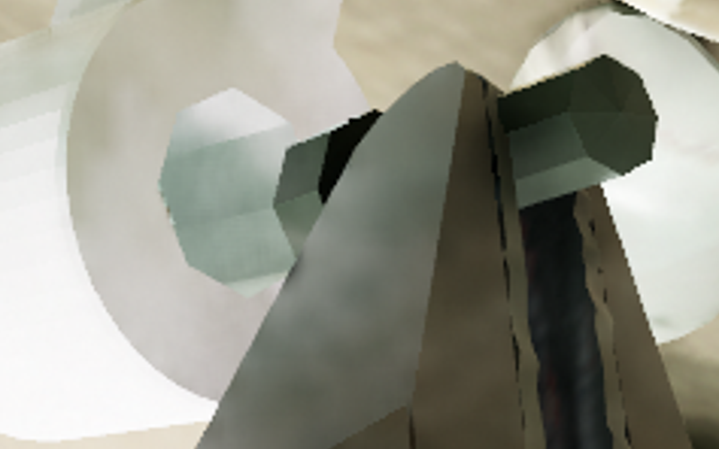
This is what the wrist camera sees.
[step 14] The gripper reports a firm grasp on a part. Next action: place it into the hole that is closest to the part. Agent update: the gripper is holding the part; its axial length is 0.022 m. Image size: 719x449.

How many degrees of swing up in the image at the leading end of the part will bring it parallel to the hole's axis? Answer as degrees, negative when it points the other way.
4
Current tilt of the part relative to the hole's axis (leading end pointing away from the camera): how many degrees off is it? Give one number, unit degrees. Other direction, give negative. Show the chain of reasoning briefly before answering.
If it were straight, the part would be seen about 44° from end-on
It's seen about 40° from end-on
Its tail end leans 44 - 40 = 4° closer to the camera, so its leading end points farther from the camera
Final answer: 4
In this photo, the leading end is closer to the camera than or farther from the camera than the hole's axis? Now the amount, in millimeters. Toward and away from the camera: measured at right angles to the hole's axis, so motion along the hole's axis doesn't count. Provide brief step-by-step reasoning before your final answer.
Leading end at (340, 207), hole at (240, 191)
Gap along the axis ≈ 7.0 mm
Pushed straight in, it lands at (256, 227)
Its miss has a component of 6.9 px farther from the camera
Scale that way ≈ 13.04 px/mm
Offset = 6.9 / 13.04 = 0.5 mm
Final answer: Farther, 0.5 mm
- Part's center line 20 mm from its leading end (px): (592, 121)
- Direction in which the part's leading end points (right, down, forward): [-0.60, 0.23, 0.77]
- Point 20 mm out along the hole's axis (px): (499, 127)
